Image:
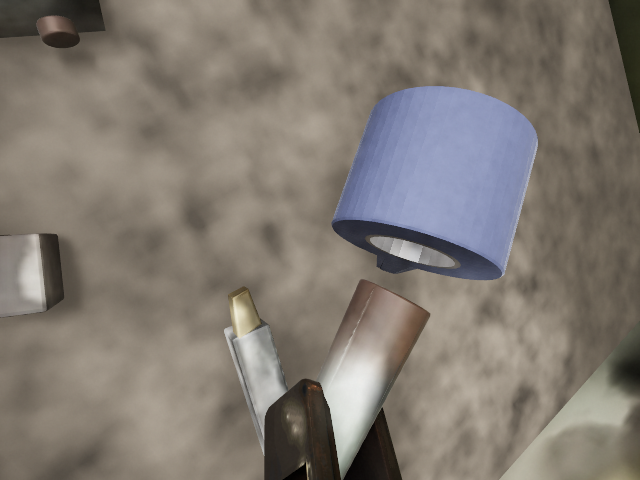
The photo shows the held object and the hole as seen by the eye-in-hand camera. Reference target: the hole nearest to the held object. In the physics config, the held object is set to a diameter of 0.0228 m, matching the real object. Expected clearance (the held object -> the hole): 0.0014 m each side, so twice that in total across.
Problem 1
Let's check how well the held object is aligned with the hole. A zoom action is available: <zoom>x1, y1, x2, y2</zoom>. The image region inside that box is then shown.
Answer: <zoom>210, 200, 490, 480</zoom>
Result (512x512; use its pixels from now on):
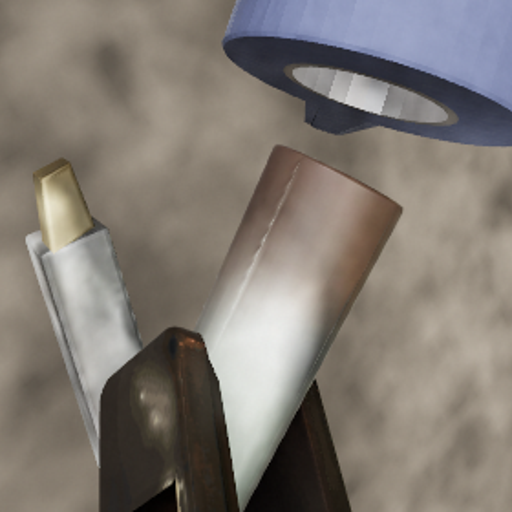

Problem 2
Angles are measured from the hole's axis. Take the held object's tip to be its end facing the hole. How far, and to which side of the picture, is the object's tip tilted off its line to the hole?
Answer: 9° to the right

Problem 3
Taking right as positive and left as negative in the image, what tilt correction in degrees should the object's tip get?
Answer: -9°

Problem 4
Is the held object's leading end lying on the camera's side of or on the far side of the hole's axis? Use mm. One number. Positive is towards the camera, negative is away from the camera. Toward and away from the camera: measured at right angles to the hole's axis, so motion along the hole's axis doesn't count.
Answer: -1.5

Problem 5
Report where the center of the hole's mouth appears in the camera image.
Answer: [367, 95]

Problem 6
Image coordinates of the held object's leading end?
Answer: [338, 175]

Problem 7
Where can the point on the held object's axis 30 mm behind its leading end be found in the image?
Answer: [254, 346]

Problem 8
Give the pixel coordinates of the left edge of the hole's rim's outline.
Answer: [291, 73]

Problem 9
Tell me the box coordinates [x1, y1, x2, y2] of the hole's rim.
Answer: [291, 66, 448, 122]

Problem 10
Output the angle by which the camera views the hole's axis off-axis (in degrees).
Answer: 78 deg

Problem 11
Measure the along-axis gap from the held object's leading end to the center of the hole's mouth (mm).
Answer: 13.6 mm

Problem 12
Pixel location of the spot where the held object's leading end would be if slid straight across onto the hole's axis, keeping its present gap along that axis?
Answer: [342, 175]

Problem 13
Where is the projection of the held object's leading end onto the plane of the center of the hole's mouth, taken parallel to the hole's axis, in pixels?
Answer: [362, 96]

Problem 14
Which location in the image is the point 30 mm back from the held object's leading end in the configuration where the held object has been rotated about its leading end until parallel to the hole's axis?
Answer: [280, 360]
